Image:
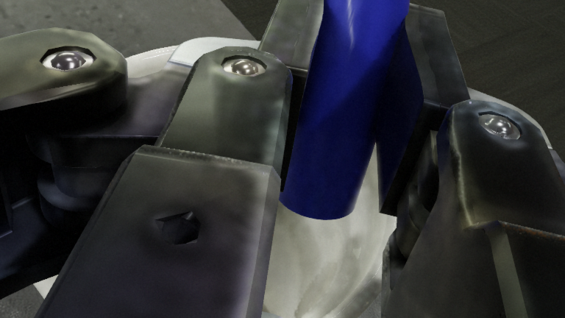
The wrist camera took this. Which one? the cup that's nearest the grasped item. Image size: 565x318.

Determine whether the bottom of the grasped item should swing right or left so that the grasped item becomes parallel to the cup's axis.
Right
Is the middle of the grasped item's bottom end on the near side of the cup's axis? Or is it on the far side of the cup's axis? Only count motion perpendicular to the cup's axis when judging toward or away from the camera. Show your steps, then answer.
Bottom at [315, 197], cup at [220, 166]
Gap along the axis ≈ 6.2 mm
Pushed straight in, it lands at [310, 212]
Its miss has a component of 30.6 px to the near side
Scale that way ≈ 3.58 px/mm
Offset = 30.6 / 3.58 = 8.5 mm
=> Near side
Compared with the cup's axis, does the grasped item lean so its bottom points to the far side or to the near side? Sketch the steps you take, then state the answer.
If it were straight, the grasped item would be seen about 35° from end-on
It's seen about 61° from end-on
Its back end leans 61 - 35 = 26° to the far side, so its bottom points to the near side
=> Near side
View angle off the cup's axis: 37 degrees
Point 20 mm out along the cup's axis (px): [223, 107]
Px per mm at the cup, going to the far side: 3.4
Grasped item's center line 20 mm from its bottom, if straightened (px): [334, 137]
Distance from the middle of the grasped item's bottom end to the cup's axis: 23.7 mm
